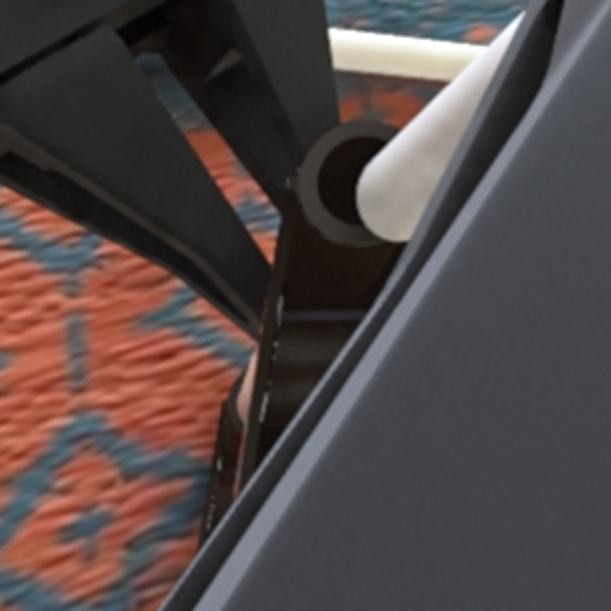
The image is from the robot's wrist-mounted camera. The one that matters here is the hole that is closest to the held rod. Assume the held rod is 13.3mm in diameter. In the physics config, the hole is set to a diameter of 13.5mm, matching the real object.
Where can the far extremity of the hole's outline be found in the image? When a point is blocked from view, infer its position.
(383, 139)
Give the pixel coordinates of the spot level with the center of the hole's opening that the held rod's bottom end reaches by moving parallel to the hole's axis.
(398, 199)
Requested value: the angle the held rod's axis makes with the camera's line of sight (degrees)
17°
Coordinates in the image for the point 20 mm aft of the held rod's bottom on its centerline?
(438, 164)
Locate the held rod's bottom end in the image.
(402, 193)
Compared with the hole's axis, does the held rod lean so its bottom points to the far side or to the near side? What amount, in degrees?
far side, 5°
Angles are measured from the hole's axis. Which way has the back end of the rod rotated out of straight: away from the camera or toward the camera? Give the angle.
Toward the camera, 5°
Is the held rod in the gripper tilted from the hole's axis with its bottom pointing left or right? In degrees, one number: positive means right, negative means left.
-7
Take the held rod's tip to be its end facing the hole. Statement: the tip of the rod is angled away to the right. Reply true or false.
false
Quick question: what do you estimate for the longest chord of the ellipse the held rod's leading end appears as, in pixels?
94 px
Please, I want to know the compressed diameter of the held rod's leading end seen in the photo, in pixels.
87 px
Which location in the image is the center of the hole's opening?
(363, 179)
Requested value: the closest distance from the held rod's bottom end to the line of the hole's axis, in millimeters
6 mm
